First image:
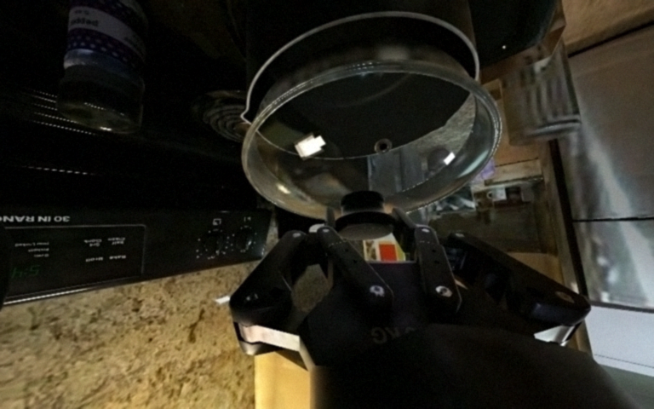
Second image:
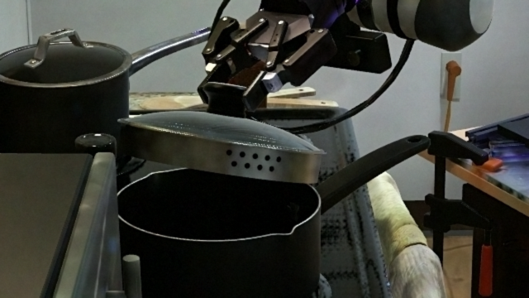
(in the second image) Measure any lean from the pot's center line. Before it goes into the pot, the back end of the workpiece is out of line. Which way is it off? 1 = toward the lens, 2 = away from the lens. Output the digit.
2
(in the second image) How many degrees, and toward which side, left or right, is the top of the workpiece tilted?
10 degrees, right
